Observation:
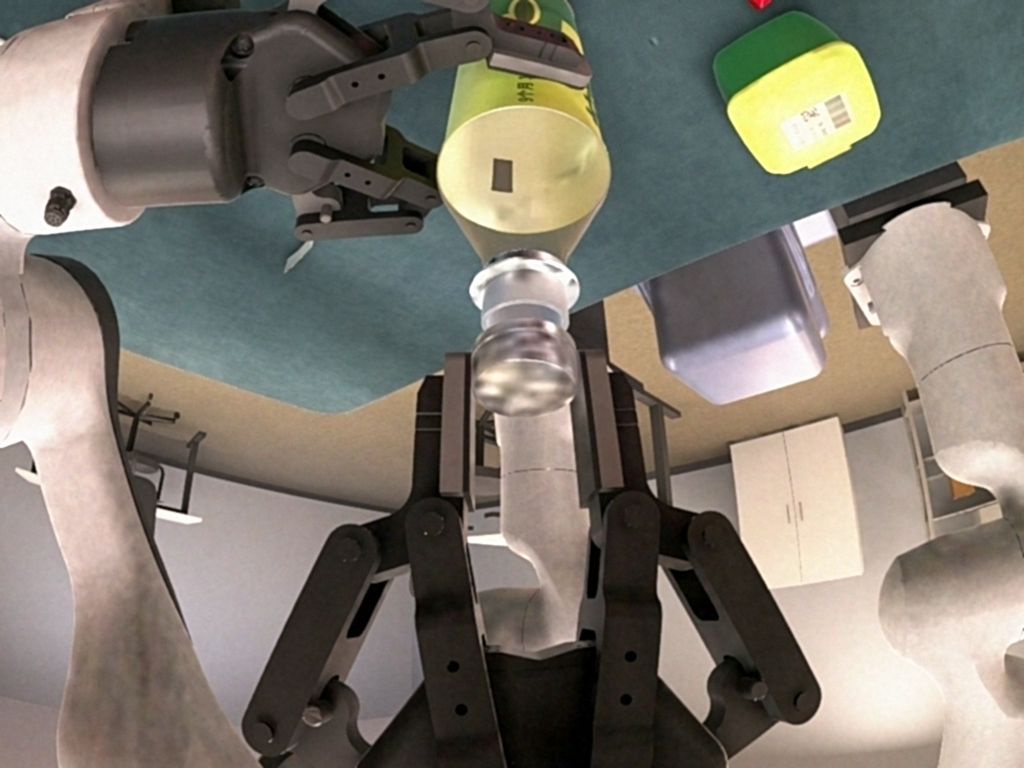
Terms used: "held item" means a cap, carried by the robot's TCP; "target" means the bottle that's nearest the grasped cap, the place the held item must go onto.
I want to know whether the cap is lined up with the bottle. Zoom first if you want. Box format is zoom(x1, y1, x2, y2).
zoom(420, 260, 610, 450)
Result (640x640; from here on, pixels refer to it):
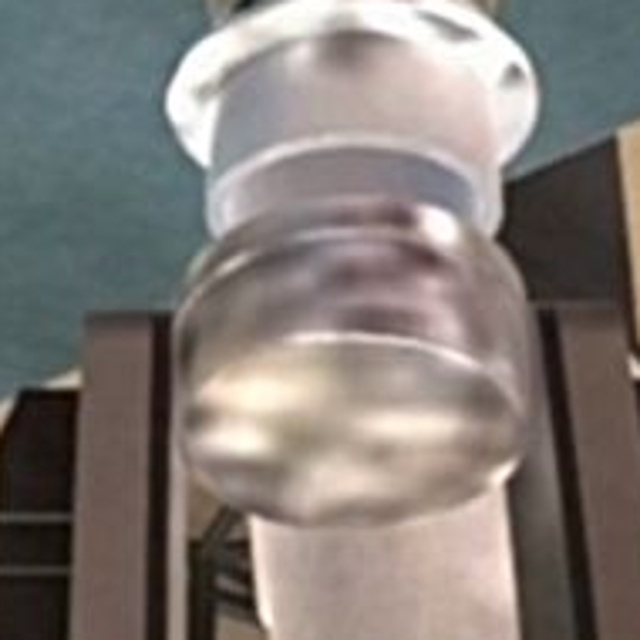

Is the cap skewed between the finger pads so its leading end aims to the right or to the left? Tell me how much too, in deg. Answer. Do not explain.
0 degrees

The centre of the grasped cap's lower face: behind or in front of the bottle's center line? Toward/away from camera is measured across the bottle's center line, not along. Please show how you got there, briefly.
Leading end at (349, 316), bottle at (354, 220)
Gap along the axis ≈ 10.3 mm
Pushed straight on, it lands at (347, 204)
Its miss has a component of 15.5 px toward the viewer
Scale that way ≈ 6.16 px/mm
Offset = 15.5 / 6.16 = 2.5 mm
Final answer: in front

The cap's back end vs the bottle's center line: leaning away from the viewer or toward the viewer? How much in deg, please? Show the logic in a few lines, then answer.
If it were straight, the cap would be seen about 63° from end-on
It's seen about 50° from end-on
Its back end leans 63 - 50 = 13° toward the viewer, so its leading end points away from the viewer
Final answer: toward, 13 degrees
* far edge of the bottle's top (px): (354, 290)
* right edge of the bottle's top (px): (503, 218)
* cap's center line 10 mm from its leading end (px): (354, 417)
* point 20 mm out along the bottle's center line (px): (357, 440)
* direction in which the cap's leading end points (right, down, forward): [-0.03, -0.81, 0.59]
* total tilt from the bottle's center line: 12 degrees
